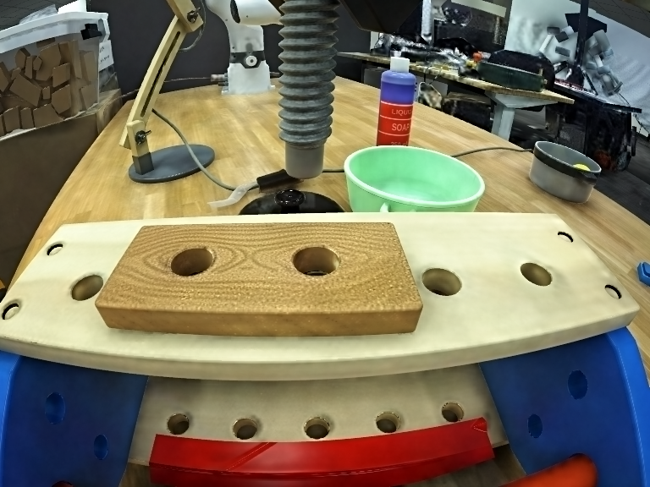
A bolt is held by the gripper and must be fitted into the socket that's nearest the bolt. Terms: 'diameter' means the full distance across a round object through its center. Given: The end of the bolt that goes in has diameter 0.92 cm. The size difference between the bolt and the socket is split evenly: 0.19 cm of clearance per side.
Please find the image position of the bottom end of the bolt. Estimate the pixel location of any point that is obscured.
(304, 171)
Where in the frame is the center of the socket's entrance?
(316, 259)
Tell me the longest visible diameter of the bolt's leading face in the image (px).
37 px
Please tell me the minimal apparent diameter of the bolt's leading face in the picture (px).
18 px
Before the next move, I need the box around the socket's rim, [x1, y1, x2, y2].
[292, 245, 339, 274]
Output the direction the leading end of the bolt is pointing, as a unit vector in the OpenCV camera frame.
[-0.05, 0.76, 0.65]
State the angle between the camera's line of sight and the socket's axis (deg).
51 degrees
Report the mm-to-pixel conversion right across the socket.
3.5
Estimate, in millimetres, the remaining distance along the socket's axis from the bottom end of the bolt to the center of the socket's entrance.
28.6 mm
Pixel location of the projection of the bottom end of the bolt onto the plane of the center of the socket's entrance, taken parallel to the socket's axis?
(305, 268)
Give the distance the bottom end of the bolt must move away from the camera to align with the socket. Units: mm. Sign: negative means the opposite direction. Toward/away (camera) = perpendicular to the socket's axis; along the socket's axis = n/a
4.0
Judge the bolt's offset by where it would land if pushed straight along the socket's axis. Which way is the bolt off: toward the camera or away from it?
Toward the camera, 4.0 mm.
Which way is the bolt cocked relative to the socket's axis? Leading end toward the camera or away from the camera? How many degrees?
away, 5 degrees
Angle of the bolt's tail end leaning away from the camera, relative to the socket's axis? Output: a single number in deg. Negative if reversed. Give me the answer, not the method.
-5
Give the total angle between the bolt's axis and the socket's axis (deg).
5 degrees
